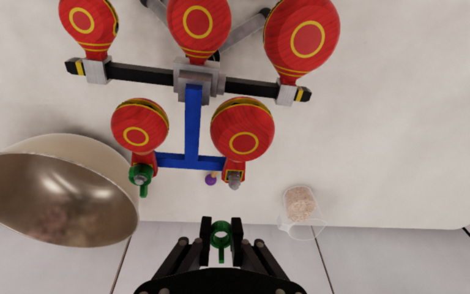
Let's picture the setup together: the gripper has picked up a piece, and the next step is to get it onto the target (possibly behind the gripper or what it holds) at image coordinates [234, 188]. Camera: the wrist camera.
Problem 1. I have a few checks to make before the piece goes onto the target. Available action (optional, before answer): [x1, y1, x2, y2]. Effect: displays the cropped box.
[160, 160, 280, 280]
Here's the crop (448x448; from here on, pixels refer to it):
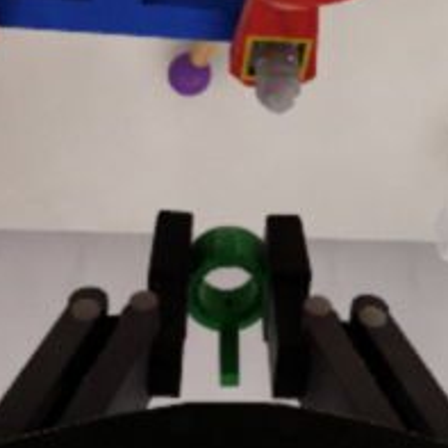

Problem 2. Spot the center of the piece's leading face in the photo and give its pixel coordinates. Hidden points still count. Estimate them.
(227, 261)

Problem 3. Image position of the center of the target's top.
(279, 108)

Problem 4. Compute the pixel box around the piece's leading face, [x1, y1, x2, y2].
[184, 224, 269, 297]

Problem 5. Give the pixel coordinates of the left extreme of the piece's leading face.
(184, 263)

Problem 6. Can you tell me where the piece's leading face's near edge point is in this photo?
(225, 224)

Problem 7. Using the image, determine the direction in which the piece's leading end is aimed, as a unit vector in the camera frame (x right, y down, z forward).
[-0.07, -0.26, 0.96]

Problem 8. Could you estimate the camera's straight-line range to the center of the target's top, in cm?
20.4 cm

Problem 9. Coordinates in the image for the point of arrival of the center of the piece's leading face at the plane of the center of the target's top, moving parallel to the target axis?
(229, 143)

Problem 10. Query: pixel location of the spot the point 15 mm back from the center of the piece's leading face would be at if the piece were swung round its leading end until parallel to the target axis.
(225, 330)

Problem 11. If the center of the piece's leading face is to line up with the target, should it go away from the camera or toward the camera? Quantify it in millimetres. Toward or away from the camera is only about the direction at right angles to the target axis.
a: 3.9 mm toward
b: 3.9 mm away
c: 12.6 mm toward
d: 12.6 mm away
c

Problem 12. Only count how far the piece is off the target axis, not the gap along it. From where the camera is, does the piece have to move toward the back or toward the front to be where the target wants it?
front

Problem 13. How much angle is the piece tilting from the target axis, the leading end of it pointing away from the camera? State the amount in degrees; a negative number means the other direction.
24

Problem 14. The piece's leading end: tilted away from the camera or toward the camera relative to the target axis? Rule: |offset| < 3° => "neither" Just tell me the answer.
Away
